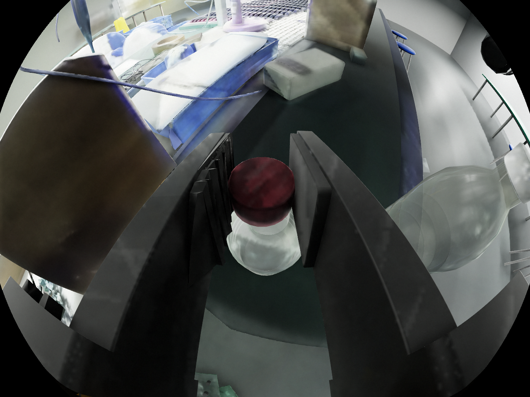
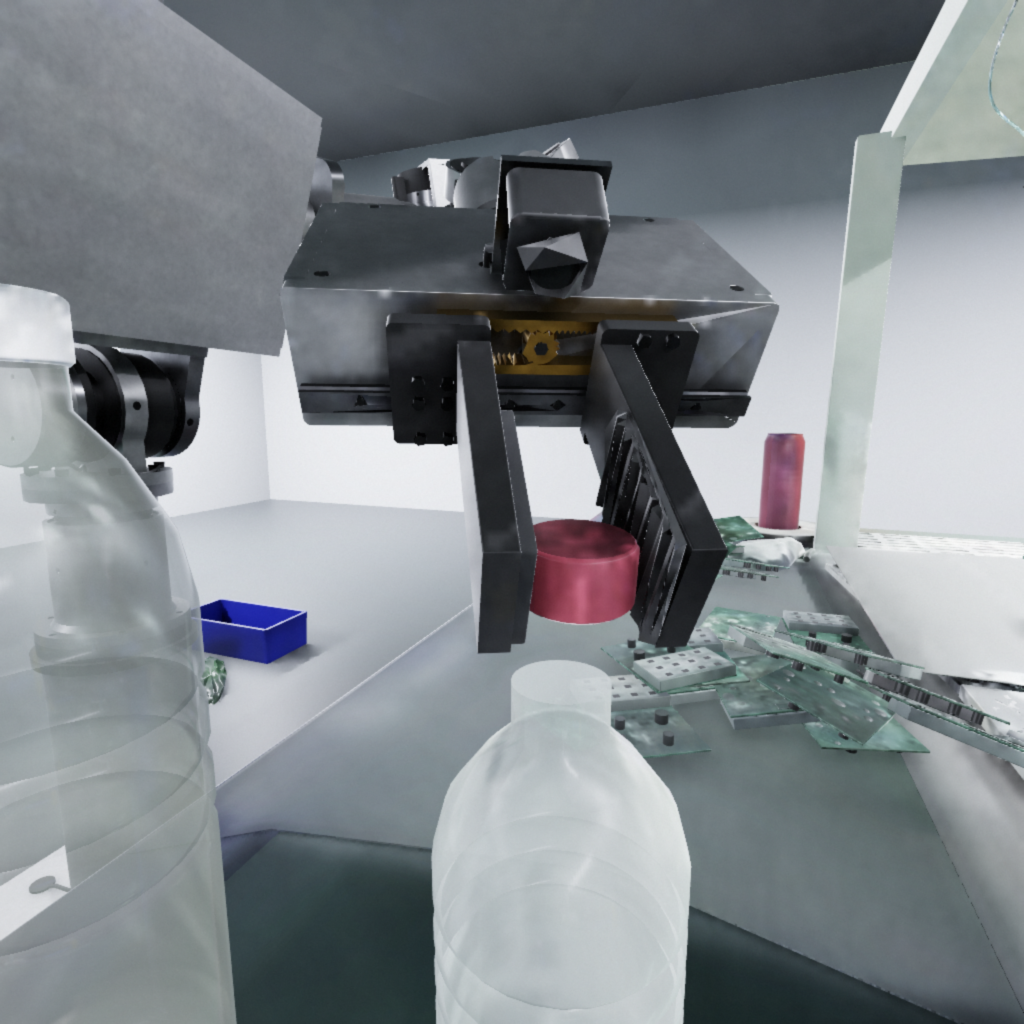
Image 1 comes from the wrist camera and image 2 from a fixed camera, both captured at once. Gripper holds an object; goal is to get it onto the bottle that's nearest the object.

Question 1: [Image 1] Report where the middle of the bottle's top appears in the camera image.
(268, 213)
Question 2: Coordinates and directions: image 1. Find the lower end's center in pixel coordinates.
(262, 200)
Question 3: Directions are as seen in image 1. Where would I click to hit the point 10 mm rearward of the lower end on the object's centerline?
(261, 186)
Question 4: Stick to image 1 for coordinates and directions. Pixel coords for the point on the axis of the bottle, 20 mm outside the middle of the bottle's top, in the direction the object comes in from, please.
(269, 197)
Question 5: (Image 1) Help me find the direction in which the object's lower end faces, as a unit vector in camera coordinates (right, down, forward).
[0.00, 0.54, 0.84]
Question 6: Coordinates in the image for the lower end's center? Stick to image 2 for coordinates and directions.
(574, 598)
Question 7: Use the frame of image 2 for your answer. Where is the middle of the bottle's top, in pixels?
(560, 680)
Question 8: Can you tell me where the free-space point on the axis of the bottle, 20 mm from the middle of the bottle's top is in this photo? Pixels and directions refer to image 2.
(562, 592)
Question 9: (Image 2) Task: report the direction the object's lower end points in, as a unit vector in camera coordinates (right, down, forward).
[-0.02, 0.95, 0.31]
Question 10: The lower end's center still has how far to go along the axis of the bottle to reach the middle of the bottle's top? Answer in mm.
18.4 mm
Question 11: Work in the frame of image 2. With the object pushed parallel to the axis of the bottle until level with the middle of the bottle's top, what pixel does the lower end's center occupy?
(573, 678)
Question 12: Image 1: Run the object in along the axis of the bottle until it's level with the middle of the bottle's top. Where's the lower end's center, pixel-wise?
(262, 214)
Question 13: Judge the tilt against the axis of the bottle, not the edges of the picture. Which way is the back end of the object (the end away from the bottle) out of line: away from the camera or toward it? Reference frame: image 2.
Toward it
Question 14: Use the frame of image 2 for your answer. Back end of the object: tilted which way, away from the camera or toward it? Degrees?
Toward the camera, 9°
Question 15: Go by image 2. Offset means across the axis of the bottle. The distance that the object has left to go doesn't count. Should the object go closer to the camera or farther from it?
Closer
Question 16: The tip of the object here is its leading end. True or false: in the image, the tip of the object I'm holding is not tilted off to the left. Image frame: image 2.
False
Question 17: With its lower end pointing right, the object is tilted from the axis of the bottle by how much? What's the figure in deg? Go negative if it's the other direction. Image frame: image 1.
0
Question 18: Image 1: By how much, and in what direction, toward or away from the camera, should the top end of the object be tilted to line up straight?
9° toward the camera
